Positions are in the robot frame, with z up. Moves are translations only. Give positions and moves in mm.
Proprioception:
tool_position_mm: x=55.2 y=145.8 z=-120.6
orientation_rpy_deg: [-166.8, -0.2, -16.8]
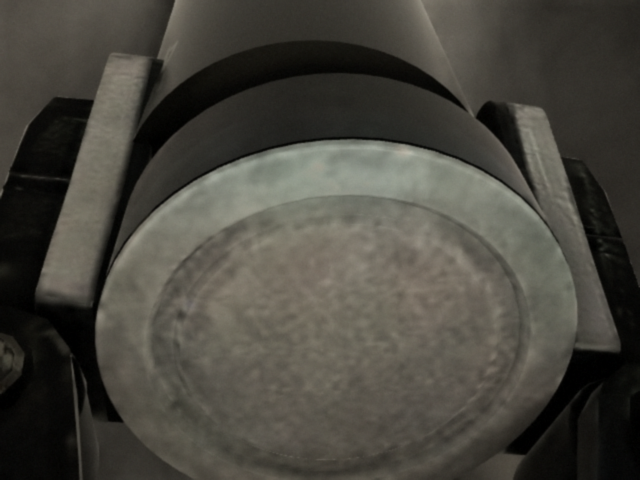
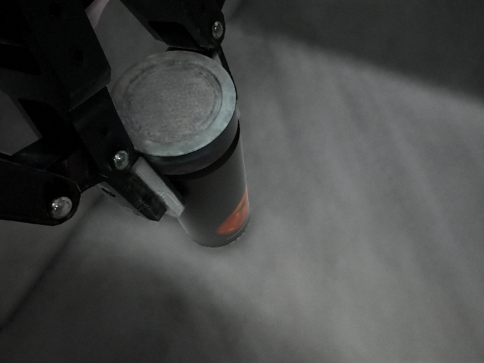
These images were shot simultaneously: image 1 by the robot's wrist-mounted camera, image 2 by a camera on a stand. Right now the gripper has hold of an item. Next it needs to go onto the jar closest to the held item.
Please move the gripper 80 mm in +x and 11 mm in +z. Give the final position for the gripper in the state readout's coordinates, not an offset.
x=135.2 y=145.8 z=-109.6
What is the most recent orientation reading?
[-166.8, -0.2, -16.8]
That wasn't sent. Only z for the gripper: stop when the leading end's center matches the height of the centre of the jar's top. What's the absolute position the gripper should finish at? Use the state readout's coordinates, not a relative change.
x=55.2 y=145.8 z=-129.3
